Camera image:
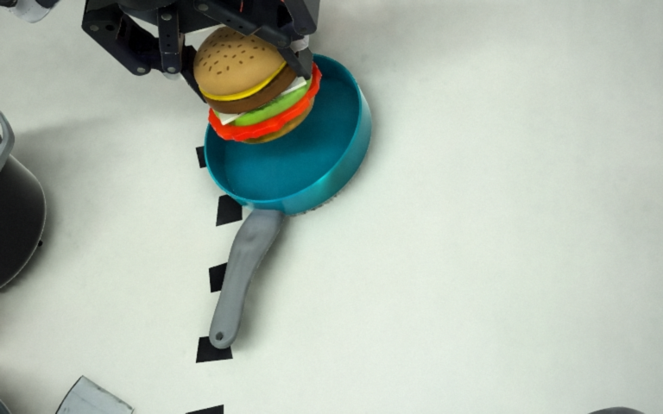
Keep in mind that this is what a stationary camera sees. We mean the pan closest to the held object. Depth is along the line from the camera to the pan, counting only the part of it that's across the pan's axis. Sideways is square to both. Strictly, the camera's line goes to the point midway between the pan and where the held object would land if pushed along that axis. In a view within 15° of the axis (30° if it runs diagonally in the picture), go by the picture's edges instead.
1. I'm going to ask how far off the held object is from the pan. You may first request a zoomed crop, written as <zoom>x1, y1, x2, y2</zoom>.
<zoom>160, 0, 480, 320</zoom>
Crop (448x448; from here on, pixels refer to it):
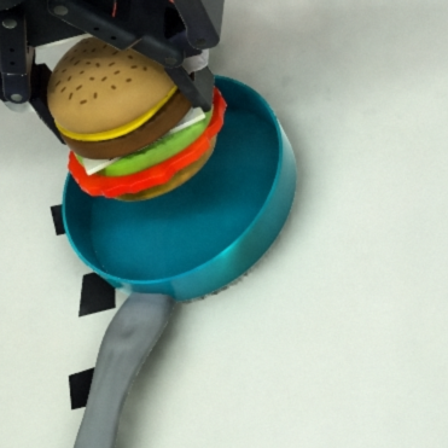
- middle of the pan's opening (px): (170, 176)
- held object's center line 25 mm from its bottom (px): (136, 119)
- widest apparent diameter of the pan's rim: 236 px
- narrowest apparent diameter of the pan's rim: 175 px
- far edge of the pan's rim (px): (115, 110)
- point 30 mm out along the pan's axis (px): (142, 142)
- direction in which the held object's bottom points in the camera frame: [0.40, 0.69, 0.61]
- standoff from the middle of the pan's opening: 1.45 cm
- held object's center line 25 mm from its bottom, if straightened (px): (135, 130)
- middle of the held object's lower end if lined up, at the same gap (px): (156, 160)

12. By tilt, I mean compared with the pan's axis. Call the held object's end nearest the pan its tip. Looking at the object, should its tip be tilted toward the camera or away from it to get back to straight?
away

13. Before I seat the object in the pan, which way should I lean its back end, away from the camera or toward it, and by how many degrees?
Toward the camera, by 14.1 degrees.
